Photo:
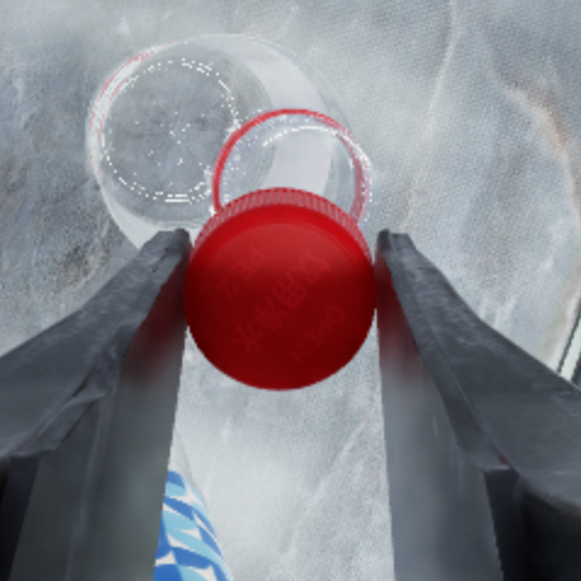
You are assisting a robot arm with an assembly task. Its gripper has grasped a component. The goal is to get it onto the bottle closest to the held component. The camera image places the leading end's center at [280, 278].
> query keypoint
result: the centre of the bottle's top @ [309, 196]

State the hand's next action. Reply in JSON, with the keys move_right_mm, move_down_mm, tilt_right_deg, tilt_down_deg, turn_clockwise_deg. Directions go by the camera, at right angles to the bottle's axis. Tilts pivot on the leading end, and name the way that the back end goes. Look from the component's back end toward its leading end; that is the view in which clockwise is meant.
{"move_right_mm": 7.7, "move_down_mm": -10.9, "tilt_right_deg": 14, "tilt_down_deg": -4, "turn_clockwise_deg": 0}
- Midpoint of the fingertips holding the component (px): [280, 227]
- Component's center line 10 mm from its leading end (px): [280, 299]
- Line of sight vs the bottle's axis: 17°
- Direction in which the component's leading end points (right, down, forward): [-0.04, -0.15, 0.99]
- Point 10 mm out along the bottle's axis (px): [326, 205]
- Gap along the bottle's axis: 11.2 mm
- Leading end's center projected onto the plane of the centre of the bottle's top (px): [264, 264]
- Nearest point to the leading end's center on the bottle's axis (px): [329, 206]
